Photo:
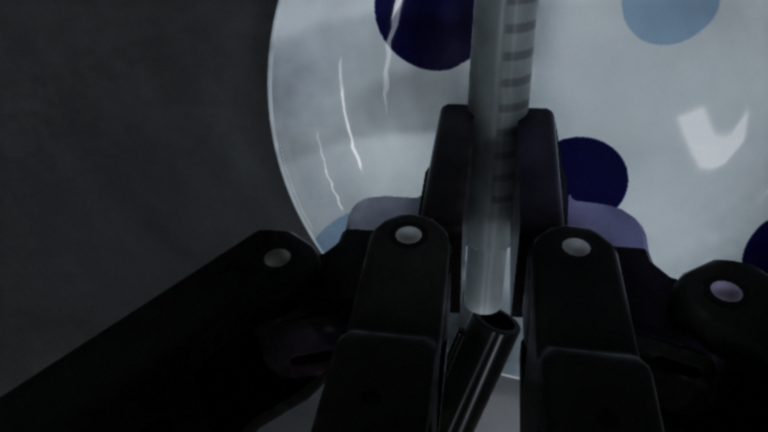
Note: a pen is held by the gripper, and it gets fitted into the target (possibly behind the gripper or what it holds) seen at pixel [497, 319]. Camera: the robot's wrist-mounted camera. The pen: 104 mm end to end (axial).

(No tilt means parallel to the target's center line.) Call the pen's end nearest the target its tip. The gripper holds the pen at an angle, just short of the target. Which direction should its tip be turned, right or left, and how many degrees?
Left, 15 degrees
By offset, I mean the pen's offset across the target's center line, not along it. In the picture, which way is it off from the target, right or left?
left
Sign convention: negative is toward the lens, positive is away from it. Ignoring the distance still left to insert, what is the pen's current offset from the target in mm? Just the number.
-6.8
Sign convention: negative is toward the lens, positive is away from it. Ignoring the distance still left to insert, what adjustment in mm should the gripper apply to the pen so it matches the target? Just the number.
6.8
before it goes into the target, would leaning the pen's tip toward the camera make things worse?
no
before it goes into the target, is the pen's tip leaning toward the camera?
no
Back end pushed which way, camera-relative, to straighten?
Away from the camera.
